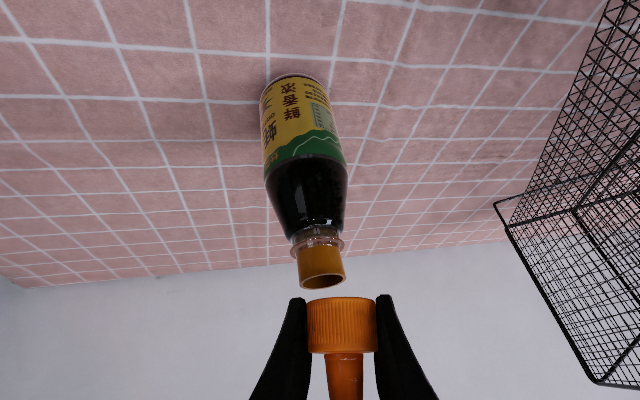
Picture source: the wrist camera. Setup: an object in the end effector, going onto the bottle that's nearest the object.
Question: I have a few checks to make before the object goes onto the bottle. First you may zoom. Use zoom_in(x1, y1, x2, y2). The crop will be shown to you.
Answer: zoom_in(230, 150, 480, 400)
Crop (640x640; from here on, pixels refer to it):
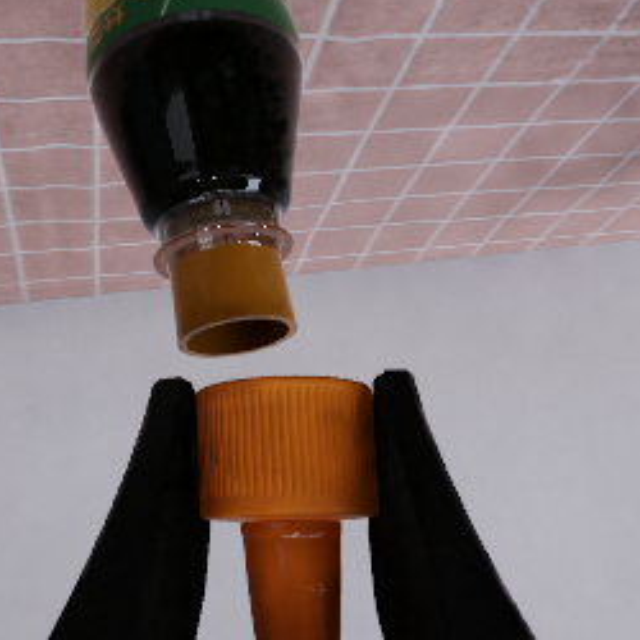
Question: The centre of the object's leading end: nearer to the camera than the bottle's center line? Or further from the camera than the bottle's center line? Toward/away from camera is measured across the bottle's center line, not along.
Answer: nearer
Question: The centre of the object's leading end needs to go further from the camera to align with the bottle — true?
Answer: yes
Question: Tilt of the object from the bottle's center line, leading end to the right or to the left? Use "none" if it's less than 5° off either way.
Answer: right
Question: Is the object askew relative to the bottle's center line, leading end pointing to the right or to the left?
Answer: right
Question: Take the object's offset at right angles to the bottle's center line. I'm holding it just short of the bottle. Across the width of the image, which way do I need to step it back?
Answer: To the left.
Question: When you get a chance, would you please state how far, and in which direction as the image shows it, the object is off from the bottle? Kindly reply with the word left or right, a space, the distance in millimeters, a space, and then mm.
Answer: right 7 mm
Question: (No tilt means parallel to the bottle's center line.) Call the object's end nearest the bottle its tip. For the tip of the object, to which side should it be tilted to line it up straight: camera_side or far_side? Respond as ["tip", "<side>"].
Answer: ["tip", "far_side"]
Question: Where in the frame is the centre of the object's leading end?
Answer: [283, 392]
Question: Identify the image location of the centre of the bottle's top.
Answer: [238, 337]
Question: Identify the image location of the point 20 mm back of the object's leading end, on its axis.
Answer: [289, 520]
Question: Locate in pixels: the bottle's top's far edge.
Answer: [242, 354]
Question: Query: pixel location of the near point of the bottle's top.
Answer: [233, 318]
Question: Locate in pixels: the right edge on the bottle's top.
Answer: [298, 327]
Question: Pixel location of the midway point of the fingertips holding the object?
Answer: [284, 409]
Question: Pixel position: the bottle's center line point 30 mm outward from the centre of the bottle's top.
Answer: [263, 496]
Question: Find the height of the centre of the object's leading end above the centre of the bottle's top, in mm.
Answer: 16
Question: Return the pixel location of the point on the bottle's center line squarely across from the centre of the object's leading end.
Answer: [250, 418]
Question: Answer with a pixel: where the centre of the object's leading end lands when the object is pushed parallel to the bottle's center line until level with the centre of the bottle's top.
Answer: [266, 305]
